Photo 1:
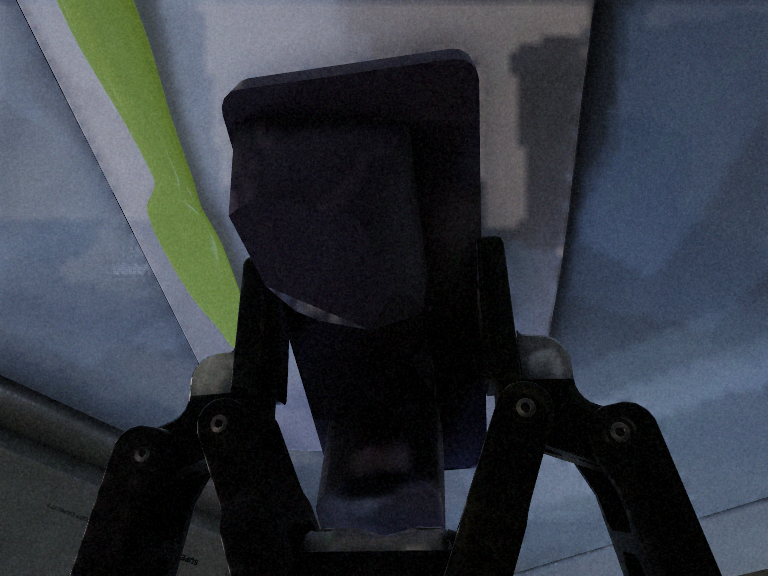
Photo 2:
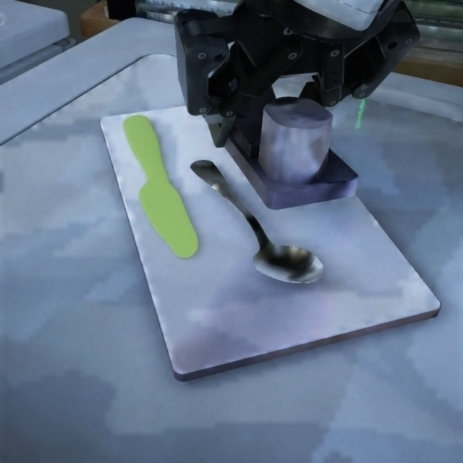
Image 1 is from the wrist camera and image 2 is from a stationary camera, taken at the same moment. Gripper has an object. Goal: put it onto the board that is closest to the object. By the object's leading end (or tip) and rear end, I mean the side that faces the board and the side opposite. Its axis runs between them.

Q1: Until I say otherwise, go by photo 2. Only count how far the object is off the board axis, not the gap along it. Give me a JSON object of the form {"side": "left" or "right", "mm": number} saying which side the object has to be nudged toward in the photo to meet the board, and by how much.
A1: {"side": "left", "mm": 18.7}
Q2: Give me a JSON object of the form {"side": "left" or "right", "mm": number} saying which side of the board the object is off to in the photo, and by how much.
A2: {"side": "right", "mm": 18.7}
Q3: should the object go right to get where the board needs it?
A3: no
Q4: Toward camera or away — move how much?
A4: 6.1 mm toward the camera.
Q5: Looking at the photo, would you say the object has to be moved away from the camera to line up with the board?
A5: No
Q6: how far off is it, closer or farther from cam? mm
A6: farther, 6.1 mm
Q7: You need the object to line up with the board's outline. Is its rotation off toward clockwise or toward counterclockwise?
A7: It's off toward counterclockwise.
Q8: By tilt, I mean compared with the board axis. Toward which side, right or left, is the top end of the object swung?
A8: right
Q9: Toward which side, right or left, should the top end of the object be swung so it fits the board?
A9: left
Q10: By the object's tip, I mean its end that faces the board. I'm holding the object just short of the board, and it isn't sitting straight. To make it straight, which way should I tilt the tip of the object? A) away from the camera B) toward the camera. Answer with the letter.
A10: A
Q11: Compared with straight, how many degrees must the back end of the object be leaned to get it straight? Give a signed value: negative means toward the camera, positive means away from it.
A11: -5°
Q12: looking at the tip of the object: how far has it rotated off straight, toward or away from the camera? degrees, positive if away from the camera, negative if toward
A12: -5°
